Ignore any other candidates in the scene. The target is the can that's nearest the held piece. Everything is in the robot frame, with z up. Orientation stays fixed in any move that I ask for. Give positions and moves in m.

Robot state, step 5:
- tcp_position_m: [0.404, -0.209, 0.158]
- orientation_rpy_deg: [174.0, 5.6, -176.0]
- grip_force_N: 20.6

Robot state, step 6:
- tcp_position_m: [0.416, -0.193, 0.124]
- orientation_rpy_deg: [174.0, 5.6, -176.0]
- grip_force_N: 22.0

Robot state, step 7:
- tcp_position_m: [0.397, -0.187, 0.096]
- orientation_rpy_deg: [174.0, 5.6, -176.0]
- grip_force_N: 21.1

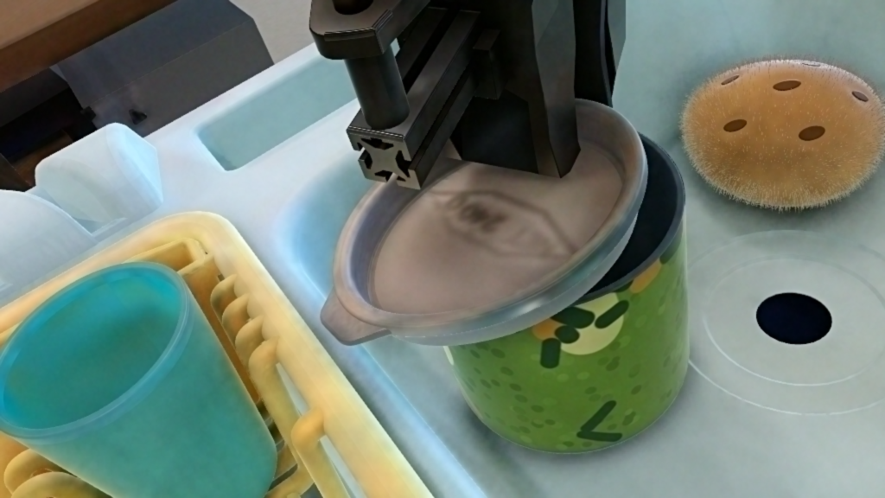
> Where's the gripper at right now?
[0.397, -0.187, 0.096]
